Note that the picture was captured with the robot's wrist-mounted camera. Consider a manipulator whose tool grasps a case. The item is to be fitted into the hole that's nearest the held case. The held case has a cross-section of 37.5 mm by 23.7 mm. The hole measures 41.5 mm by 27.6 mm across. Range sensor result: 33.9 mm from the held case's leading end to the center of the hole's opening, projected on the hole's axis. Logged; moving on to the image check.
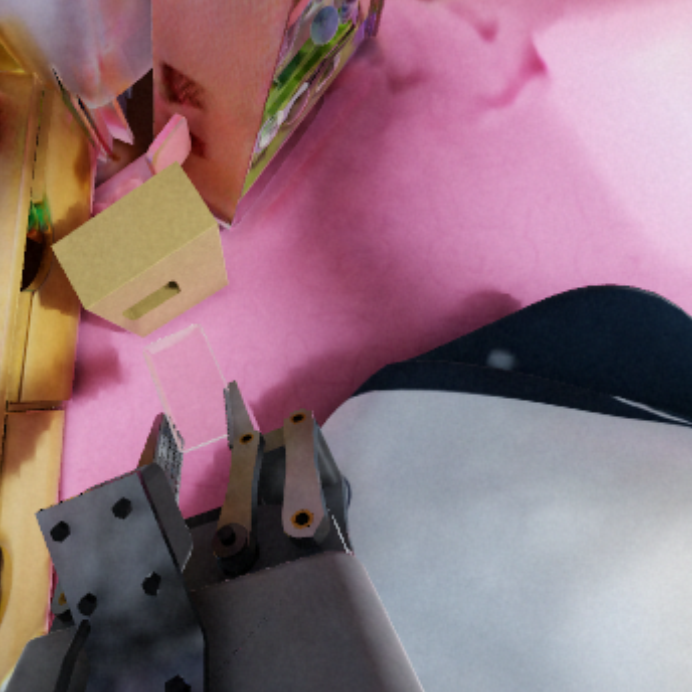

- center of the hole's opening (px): (152, 301)
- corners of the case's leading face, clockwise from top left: (139, 346), (199, 319), (204, 331), (149, 354)
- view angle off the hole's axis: 70°
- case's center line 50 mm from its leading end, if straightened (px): (216, 412)
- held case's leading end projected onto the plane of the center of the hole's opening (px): (145, 291)

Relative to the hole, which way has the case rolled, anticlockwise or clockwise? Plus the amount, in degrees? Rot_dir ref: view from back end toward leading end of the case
clockwise, 3°

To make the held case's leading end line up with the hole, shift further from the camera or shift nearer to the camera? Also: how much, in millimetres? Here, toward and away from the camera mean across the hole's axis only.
Can't tell exactly from this view: somewhere between 9.0 mm further and 26.0 mm further. I'd look again from closer, or from another side.

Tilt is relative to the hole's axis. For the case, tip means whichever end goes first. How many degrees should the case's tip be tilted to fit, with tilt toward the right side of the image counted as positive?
-8°

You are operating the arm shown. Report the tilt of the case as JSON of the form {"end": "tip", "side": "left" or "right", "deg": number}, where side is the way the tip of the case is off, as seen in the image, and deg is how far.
{"end": "tip", "side": "right", "deg": 8}

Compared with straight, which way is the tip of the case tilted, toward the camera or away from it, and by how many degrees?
Away from the camera, 6°

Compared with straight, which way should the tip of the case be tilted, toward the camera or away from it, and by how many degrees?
Toward the camera, 6°

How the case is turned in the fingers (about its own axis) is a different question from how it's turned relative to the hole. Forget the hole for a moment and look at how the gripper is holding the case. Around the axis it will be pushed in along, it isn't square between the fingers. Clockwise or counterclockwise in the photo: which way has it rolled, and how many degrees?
clockwise, 8 degrees

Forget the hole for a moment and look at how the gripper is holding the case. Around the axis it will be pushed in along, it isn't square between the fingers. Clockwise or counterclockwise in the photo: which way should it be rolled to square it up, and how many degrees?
counterclockwise, 8 degrees
